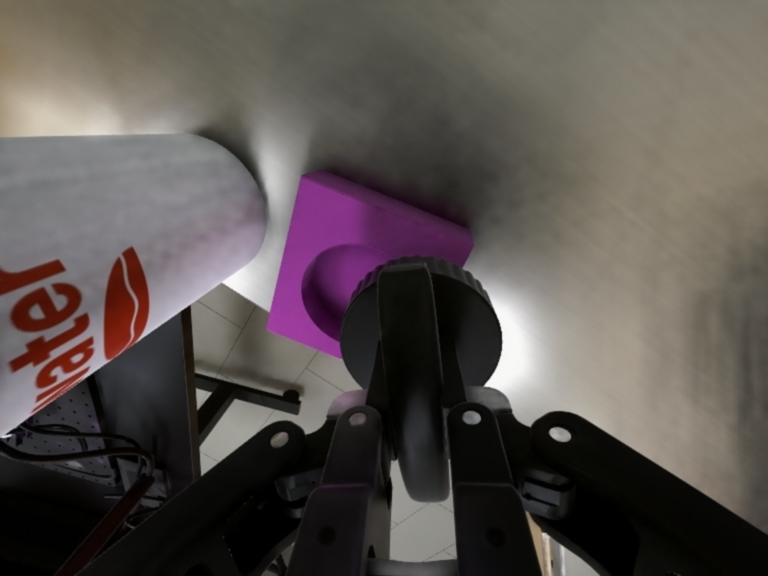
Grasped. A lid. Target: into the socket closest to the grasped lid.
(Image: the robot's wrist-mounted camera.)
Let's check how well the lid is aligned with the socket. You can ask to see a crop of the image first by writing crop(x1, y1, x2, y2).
crop(190, 50, 610, 470)
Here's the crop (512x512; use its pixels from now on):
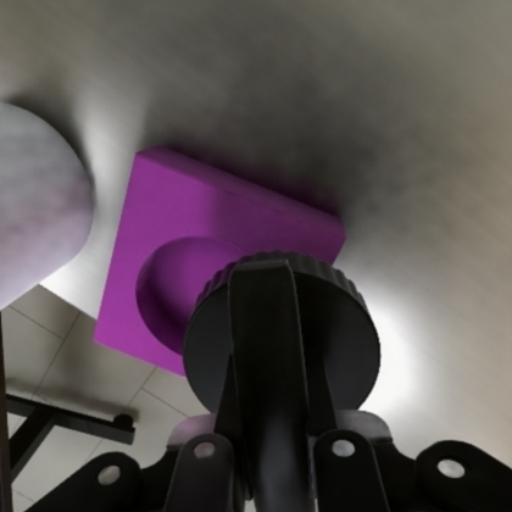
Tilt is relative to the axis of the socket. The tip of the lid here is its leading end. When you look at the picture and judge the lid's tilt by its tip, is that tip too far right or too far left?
The tip is too far left.
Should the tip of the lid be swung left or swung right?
It should be swung right.
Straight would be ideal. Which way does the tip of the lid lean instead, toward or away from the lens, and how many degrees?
Away from the lens, 4°
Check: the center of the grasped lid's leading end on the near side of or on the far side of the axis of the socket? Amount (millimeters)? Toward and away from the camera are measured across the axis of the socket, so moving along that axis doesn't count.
18 mm to the near side
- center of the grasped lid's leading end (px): [278, 333]
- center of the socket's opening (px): [204, 303]
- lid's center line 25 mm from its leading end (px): [278, 369]
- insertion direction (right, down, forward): [0.16, -0.43, 0.89]
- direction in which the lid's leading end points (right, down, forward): [0.09, -0.38, 0.92]
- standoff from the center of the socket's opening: 35 mm
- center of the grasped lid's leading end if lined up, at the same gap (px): [184, 342]
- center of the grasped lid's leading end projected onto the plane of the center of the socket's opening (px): [283, 294]
